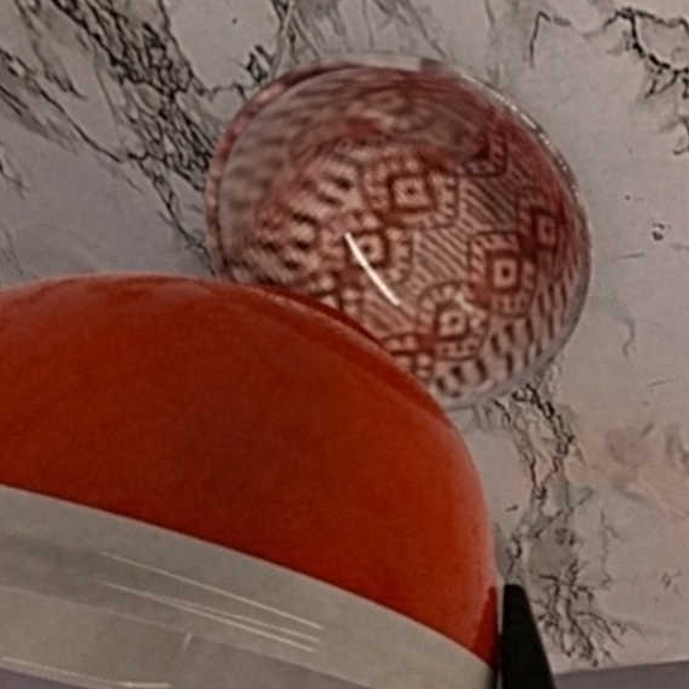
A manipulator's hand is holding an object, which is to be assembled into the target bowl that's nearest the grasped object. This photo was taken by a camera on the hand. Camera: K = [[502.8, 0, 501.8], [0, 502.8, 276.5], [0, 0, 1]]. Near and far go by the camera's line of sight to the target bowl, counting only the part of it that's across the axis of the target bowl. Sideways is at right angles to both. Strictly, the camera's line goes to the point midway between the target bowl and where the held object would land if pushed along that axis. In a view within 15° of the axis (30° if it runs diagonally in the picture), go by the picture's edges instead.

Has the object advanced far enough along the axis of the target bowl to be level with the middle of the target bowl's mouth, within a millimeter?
No
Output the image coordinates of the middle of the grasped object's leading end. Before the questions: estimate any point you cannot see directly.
(293, 361)
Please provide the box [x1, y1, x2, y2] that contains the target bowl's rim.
[213, 65, 582, 409]
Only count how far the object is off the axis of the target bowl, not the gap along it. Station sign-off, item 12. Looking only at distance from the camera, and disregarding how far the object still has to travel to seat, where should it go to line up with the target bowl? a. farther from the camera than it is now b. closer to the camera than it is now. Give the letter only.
b
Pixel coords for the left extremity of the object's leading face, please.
(181, 310)
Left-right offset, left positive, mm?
7 mm
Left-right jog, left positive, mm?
-7 mm
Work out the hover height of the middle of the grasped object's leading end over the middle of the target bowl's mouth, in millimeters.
41
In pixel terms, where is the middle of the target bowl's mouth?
(395, 265)
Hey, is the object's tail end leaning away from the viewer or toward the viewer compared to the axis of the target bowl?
Away
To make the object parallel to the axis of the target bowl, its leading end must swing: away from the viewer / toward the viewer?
Away
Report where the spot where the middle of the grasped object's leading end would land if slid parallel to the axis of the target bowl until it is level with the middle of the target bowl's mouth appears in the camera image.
(352, 283)
